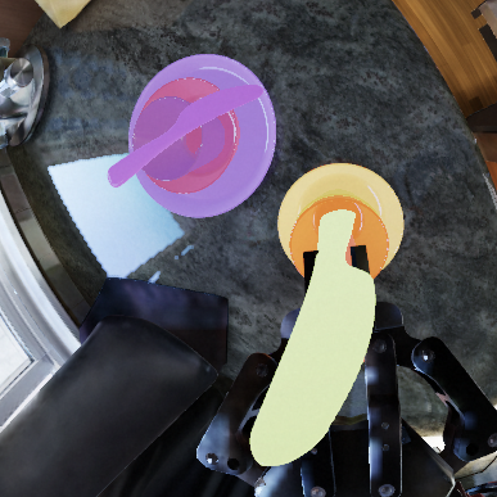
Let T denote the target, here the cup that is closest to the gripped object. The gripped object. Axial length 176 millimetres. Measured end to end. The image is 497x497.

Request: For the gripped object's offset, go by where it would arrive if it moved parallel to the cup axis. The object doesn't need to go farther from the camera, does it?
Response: Yes, it does.

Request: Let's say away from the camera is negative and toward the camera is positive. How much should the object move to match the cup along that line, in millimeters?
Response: -30.4 mm

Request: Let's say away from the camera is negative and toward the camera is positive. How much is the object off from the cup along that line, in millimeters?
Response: +30.4 mm

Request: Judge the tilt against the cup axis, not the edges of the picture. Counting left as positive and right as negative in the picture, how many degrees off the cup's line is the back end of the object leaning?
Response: 3°
